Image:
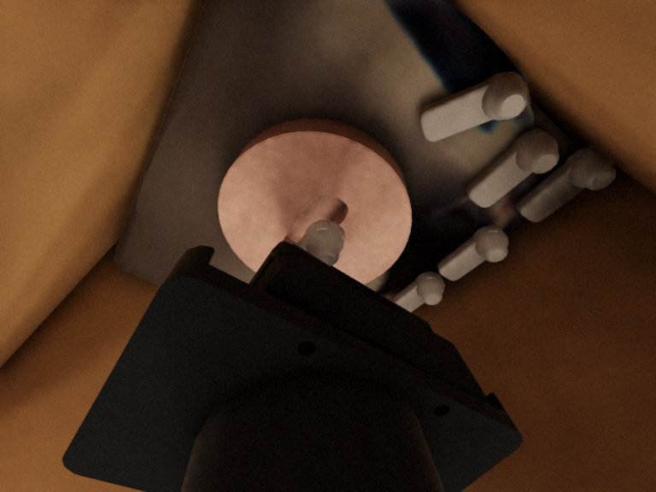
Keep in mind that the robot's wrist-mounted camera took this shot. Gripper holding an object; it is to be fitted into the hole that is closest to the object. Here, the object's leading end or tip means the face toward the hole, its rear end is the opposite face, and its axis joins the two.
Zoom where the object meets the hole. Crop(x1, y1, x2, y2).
crop(260, 170, 400, 310)
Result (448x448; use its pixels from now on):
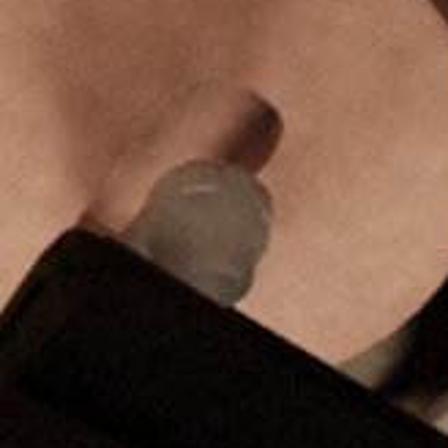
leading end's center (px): (160, 251)
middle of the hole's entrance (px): (173, 183)
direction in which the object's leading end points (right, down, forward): [-0.03, -0.72, 0.69]
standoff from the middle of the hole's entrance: 0.0192 m
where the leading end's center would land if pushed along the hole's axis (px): (171, 183)

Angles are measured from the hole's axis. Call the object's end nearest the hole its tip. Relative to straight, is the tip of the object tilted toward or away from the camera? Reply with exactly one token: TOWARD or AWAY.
TOWARD

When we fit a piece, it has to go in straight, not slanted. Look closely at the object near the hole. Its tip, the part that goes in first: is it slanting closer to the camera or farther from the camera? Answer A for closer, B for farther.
A

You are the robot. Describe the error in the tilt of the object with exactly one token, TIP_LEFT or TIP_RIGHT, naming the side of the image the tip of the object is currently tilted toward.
TIP_LEFT
